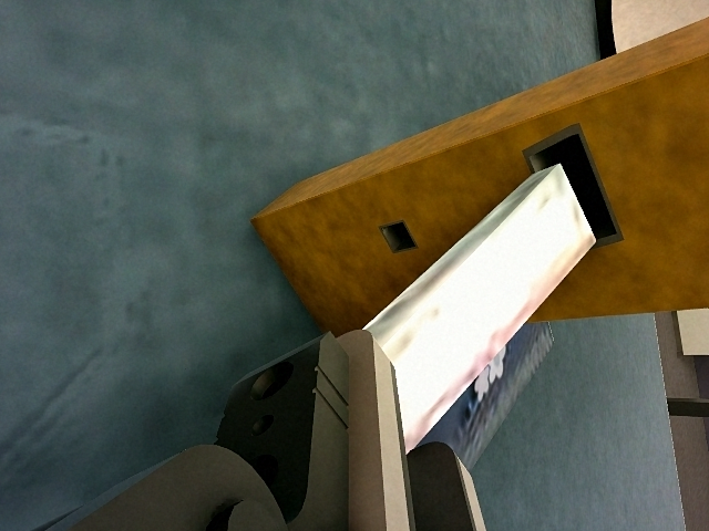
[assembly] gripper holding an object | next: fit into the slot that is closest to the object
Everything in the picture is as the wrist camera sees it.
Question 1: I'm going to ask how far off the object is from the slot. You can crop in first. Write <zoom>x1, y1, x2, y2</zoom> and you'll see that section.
<zoom>309, 50, 709, 450</zoom>
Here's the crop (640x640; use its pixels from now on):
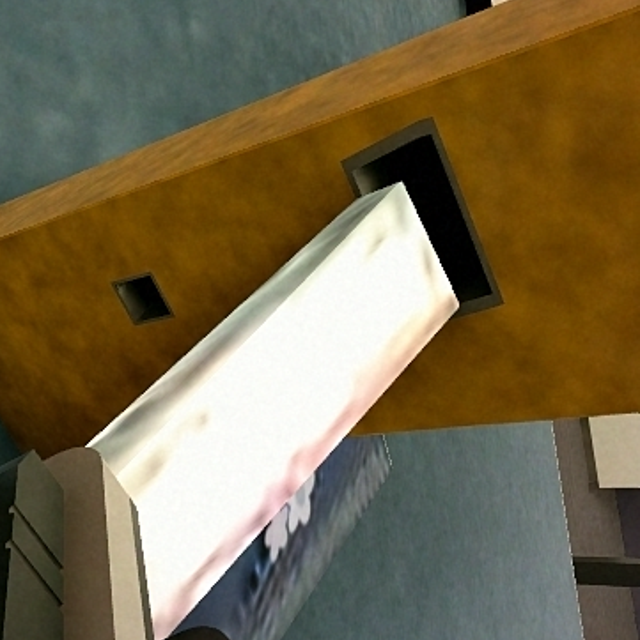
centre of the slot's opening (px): (421, 231)
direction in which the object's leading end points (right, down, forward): [0.70, -0.63, 0.33]
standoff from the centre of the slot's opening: 5.1 mm
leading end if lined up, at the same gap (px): (412, 249)
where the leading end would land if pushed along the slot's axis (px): (420, 228)
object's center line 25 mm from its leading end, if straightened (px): (352, 356)
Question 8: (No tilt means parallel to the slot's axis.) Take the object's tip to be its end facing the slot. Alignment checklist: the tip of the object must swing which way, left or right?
left
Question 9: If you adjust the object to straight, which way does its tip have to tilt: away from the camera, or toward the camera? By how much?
Away from the camera, 18.3 degrees
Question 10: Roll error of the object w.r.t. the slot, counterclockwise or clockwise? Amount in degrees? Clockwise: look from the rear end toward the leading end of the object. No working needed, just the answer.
0.8° clockwise
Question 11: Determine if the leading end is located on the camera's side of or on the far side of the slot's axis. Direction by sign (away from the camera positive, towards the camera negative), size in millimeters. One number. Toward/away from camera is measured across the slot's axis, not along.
-0.3
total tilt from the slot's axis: 22.3°
